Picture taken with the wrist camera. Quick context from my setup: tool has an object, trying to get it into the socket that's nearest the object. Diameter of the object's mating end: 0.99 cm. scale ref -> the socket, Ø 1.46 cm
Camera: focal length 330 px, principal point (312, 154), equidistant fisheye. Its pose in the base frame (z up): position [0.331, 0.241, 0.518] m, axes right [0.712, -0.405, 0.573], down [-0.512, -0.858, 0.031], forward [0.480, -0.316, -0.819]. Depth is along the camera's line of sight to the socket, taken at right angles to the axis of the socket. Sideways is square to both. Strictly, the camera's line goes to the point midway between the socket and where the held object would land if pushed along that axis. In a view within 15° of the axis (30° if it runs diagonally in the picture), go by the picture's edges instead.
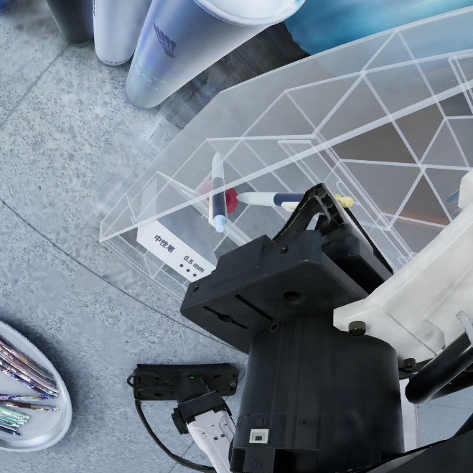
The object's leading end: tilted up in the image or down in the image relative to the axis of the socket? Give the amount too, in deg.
8° down

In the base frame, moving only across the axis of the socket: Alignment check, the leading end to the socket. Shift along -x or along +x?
-x

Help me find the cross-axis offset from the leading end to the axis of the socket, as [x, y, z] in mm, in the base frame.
[-9.9, 1.3, 0.0]

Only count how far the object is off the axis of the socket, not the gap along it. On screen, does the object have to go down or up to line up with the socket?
Down

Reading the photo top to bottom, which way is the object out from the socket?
Toward the top

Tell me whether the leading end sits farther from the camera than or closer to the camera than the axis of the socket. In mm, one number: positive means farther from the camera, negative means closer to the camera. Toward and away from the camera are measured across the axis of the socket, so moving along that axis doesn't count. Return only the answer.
6.7
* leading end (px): (237, 197)
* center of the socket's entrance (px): (224, 200)
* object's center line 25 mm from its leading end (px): (249, 197)
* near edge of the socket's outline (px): (217, 197)
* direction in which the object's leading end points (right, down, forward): [-0.61, 0.09, 0.79]

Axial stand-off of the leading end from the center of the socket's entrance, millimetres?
Hard to tell from this far: roughly 0 to 22 mm. A closer look would settle it.
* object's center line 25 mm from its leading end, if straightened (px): (248, 201)
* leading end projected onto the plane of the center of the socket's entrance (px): (233, 195)
